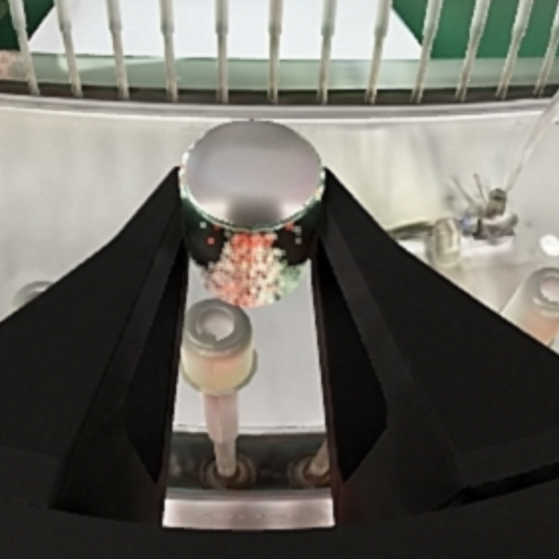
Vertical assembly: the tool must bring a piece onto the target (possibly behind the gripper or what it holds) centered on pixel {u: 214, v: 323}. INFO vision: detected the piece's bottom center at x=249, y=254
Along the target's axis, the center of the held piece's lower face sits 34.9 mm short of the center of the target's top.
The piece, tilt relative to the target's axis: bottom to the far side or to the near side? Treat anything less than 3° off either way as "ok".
Far side

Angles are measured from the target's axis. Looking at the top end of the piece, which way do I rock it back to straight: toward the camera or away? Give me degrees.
Away from the camera, 6.8°

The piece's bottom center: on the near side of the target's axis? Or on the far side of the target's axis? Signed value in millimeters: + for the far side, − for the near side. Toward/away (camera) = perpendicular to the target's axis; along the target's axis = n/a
-0.4

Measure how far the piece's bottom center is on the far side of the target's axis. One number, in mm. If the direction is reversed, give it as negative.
-0.4

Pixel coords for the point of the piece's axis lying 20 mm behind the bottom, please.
x=250, y=206

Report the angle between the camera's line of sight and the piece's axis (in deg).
27.9°

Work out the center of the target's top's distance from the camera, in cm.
15.0 cm

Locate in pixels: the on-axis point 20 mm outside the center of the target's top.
x=212, y=287

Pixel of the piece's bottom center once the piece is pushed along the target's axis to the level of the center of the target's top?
x=246, y=324

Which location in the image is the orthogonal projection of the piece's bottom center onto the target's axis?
x=210, y=253

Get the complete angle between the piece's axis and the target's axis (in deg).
6.9°
